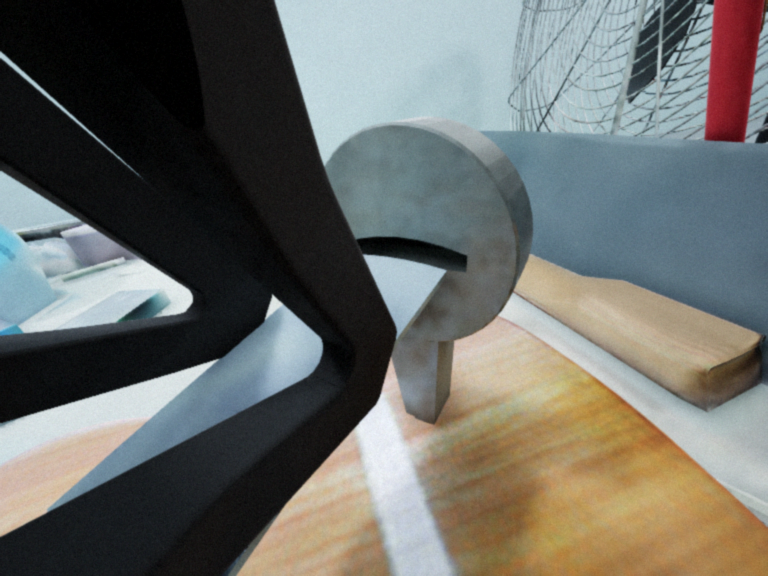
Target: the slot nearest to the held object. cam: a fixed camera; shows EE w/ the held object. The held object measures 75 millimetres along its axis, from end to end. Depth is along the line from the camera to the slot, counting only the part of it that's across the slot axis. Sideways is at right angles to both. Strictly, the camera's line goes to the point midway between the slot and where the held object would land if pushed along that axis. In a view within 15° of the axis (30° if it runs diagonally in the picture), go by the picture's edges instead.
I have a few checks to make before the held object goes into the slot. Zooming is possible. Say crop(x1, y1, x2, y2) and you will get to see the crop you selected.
crop(150, 100, 560, 510)
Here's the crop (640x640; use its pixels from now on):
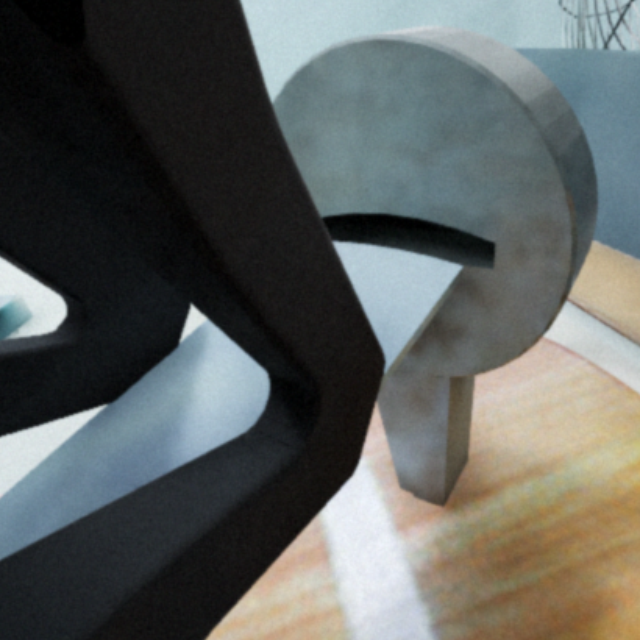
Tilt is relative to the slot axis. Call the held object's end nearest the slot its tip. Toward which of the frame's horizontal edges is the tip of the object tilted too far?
Toward the top edge
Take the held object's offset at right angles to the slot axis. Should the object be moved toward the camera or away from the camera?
toward the camera
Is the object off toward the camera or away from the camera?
away from the camera
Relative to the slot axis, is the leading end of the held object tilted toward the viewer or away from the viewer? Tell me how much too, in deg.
6 degrees toward
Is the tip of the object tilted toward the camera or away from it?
toward
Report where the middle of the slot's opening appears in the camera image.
(387,234)
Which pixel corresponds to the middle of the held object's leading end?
(372,253)
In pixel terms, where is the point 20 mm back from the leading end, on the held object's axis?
(304,324)
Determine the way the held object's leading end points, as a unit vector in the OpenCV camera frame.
[0.52, -0.59, 0.61]
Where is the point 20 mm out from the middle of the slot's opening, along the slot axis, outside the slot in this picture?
(317,288)
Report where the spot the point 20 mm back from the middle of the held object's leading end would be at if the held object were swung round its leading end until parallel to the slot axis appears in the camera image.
(302,309)
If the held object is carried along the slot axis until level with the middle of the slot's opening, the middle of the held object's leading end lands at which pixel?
(377,249)
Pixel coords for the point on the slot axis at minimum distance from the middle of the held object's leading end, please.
(382,238)
